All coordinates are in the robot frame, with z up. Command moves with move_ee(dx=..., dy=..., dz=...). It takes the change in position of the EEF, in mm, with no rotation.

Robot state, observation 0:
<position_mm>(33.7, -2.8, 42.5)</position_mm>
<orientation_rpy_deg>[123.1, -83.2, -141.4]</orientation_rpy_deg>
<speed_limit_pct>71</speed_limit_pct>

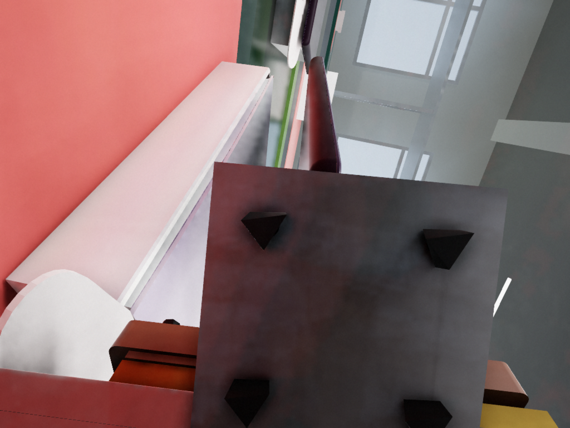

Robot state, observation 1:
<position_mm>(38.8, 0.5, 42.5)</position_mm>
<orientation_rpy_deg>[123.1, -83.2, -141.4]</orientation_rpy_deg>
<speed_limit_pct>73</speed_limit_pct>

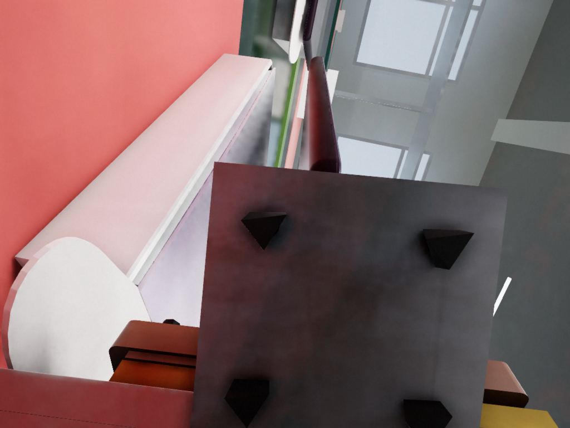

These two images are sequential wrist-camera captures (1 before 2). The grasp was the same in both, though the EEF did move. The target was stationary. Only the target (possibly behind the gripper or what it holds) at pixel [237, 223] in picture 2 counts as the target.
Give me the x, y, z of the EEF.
(38.8, 0.5, 42.5)
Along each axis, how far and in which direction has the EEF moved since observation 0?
(5.1, 3.3, 0.0)
